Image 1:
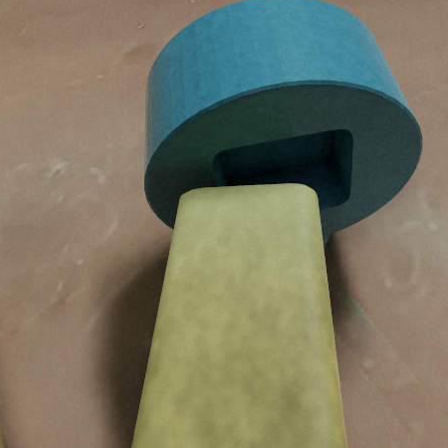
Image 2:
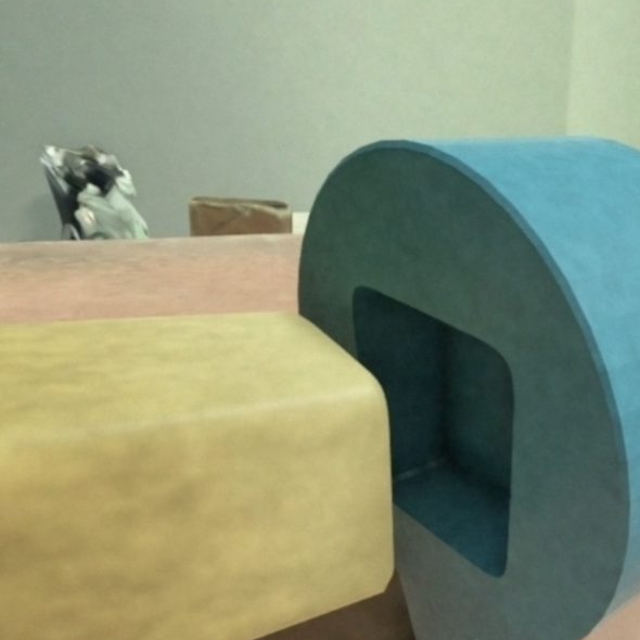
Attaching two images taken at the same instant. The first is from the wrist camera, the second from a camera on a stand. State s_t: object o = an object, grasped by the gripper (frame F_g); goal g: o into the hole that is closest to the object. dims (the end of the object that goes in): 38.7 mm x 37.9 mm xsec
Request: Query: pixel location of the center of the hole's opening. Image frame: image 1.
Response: [286, 180]
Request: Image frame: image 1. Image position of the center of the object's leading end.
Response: [254, 220]
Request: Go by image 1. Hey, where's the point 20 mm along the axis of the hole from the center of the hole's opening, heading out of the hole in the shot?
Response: [301, 245]
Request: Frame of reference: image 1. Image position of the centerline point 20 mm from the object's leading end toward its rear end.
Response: [252, 290]
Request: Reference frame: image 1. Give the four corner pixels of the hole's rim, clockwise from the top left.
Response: [208, 152], [353, 125], [350, 203], [230, 226]
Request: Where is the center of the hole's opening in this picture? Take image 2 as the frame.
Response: [428, 435]
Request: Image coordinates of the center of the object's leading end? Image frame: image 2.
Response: [350, 448]
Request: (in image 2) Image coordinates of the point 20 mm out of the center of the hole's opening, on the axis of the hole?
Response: [313, 477]
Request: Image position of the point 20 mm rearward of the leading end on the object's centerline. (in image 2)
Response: [220, 474]
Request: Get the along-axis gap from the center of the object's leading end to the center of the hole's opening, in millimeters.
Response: 8 mm
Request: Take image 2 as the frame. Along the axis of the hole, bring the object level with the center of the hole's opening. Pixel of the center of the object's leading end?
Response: [390, 434]
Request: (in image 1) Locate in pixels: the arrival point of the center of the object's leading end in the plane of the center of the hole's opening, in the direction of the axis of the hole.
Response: [250, 196]
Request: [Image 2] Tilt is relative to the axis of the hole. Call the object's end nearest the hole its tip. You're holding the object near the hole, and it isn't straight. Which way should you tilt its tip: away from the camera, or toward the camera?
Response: away
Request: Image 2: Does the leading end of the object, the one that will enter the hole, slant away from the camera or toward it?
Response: toward
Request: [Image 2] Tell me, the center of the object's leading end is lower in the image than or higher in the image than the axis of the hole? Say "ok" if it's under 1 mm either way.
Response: higher
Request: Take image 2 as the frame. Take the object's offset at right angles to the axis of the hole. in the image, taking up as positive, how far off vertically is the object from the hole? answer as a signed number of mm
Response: +2 mm
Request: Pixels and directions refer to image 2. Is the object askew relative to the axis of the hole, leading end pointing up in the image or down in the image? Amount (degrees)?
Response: down, 8°
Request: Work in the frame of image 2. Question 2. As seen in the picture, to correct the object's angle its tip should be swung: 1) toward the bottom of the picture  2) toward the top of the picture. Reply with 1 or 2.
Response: 2
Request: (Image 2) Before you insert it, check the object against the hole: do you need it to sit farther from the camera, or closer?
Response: Closer
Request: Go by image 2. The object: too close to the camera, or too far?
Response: Too far
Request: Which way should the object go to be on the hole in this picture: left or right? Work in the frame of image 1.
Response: right
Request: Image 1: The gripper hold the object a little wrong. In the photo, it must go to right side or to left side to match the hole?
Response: Right side
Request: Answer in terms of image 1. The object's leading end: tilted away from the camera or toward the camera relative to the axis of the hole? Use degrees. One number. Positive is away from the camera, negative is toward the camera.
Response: 4
